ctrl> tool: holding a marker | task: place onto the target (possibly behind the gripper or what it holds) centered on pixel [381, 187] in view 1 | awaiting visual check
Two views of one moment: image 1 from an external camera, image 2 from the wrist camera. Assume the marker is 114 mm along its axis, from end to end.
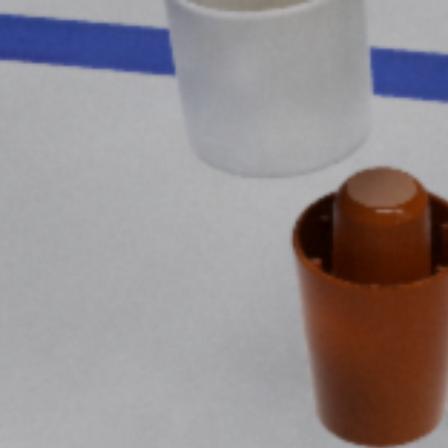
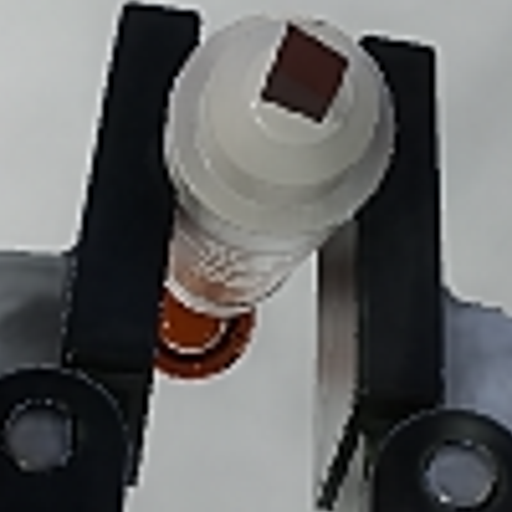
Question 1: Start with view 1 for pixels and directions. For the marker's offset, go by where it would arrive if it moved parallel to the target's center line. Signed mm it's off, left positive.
9.6 mm
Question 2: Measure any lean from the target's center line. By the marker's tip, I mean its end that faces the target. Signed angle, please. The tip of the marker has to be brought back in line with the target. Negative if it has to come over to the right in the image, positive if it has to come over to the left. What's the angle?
3°
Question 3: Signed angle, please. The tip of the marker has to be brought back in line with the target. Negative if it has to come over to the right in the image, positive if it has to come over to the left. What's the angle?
3°
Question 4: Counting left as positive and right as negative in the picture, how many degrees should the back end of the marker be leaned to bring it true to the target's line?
-3°
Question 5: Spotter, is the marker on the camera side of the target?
No
